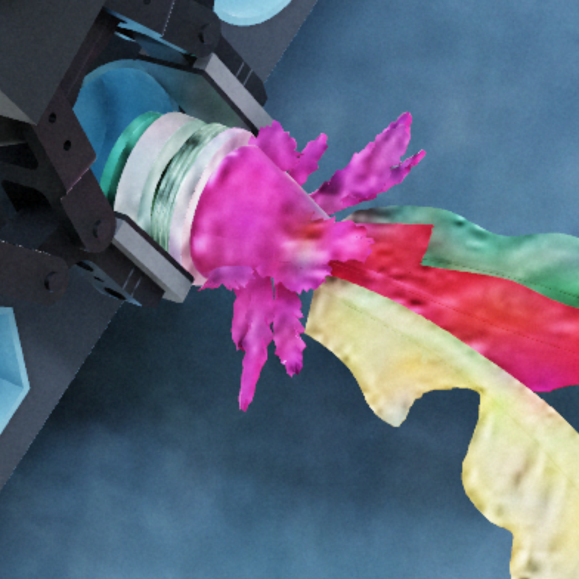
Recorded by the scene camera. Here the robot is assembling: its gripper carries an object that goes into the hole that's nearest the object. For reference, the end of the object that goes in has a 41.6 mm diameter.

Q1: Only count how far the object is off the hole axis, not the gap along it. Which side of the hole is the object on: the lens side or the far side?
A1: the lens side
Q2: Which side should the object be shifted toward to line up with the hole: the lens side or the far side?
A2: the far side
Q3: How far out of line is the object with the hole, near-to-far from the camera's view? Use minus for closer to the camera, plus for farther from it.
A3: -0.9 mm
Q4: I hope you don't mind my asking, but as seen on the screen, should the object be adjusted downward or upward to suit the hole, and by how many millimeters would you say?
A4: Upward, 2.7 mm
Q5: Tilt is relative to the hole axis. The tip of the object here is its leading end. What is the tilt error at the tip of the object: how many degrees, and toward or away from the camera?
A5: 16° toward the camera
